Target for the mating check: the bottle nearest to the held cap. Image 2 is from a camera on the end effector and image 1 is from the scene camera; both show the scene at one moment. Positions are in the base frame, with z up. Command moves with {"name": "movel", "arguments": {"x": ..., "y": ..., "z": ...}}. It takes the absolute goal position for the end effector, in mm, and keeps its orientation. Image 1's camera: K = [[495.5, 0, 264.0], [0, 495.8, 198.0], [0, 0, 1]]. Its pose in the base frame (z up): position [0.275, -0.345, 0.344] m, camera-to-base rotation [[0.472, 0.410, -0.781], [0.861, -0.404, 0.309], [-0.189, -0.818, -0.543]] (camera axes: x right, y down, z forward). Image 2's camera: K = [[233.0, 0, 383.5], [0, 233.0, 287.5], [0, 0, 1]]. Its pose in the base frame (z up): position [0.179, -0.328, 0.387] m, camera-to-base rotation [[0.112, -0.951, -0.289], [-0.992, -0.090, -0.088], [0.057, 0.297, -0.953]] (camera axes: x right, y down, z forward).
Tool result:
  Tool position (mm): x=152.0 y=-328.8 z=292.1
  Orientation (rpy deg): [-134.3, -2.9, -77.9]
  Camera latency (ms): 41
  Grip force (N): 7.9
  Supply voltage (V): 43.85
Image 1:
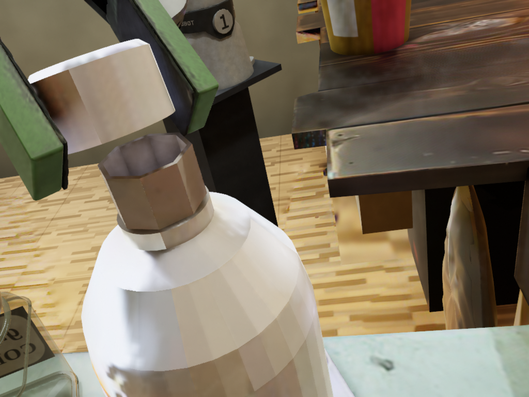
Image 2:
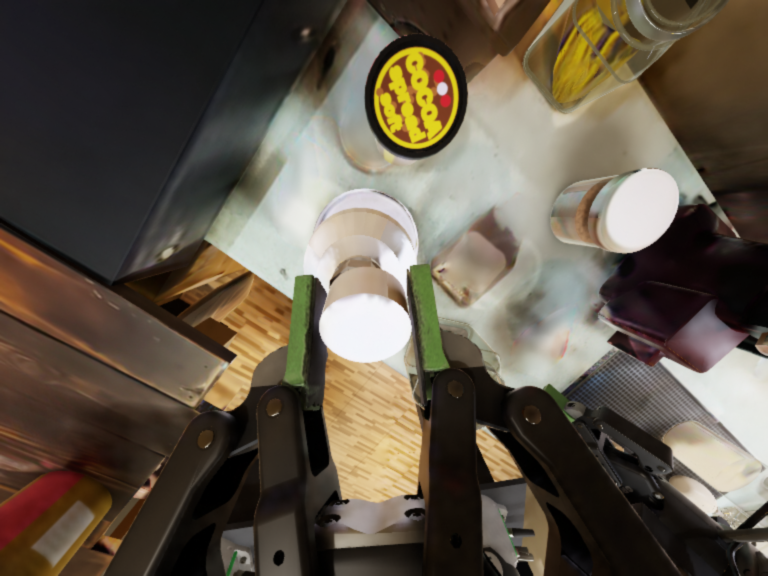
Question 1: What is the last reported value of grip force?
7.9 N
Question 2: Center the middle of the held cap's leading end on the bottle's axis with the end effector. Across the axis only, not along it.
{"name": "movel", "arguments": {"x": 151.3, "y": -324.2, "z": 292.1}}
